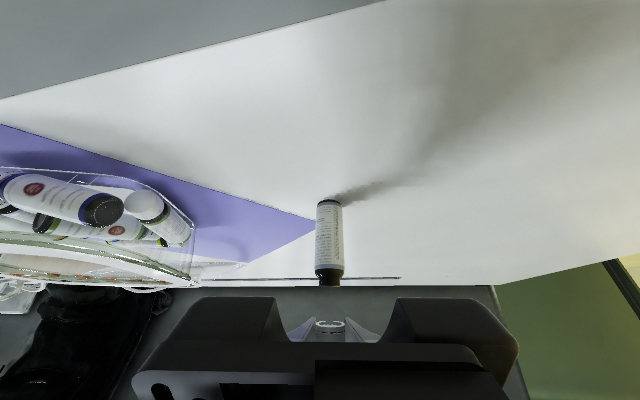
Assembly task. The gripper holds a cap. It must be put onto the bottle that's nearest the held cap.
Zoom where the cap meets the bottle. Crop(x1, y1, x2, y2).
crop(270, 260, 370, 360)
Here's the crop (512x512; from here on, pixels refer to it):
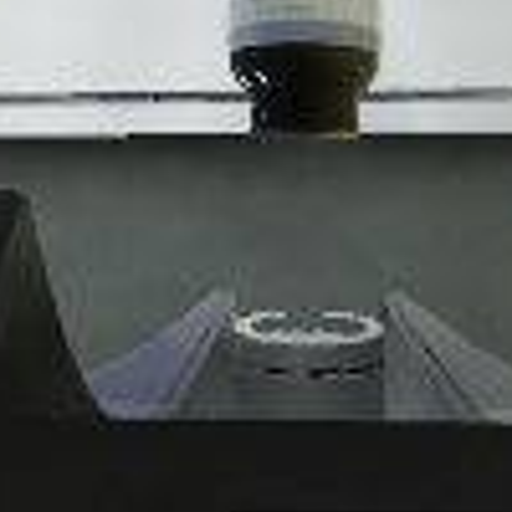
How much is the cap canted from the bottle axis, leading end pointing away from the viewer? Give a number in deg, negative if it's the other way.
-9
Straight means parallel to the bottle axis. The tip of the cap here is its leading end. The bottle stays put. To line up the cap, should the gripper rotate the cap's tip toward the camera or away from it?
Rotate the tip 9° away from the camera.
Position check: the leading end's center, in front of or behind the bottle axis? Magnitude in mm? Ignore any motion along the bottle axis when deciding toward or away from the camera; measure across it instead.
Can't tell exactly from this view: probably between 5.0 mm in front and 21.0 mm behind. I'd look again from closer, or from another side.
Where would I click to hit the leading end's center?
[308, 326]
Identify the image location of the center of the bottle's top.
[305, 133]
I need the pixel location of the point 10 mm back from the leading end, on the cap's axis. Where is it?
[309, 411]
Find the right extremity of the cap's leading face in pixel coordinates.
[385, 327]
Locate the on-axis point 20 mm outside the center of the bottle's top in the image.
[305, 289]
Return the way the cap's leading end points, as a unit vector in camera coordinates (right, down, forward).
[0.01, -0.93, 0.36]
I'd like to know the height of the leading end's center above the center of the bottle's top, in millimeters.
24.4
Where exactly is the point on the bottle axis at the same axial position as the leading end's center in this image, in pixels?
[305, 326]
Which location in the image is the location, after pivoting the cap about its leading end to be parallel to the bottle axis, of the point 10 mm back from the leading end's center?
[309, 413]
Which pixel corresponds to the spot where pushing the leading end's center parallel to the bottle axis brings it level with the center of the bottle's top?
[307, 135]
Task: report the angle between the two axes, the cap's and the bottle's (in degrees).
9
